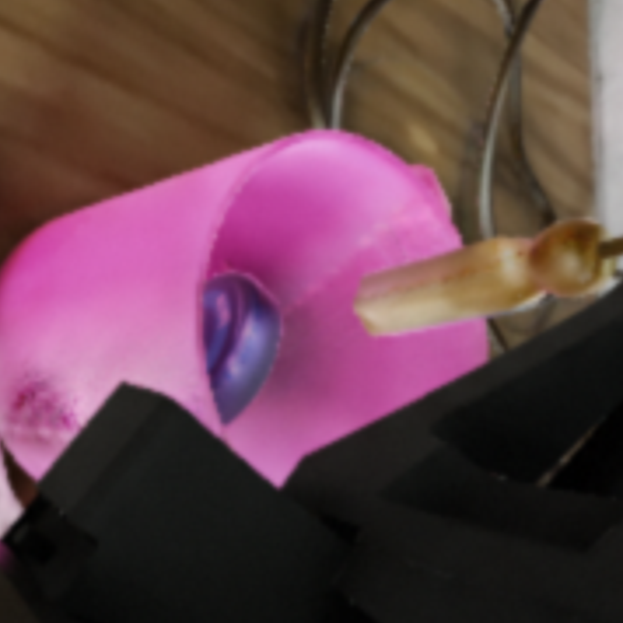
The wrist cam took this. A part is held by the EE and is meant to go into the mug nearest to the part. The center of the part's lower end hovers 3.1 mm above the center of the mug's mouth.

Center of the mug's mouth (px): [364, 336]
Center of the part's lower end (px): [371, 306]
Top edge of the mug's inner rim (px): [338, 137]
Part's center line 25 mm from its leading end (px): [461, 285]
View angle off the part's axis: 39.9°
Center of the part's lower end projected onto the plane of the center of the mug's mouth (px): [359, 308]
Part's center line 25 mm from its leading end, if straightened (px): [476, 290]
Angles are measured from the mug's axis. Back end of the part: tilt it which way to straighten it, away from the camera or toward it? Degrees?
Away from the camera, 9.1°
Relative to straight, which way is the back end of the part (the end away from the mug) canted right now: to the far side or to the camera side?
Camera side
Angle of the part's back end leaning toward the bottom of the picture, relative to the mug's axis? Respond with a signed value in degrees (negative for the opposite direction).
-2.8
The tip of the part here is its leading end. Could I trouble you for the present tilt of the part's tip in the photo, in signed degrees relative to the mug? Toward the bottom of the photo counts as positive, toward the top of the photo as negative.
+2.8°
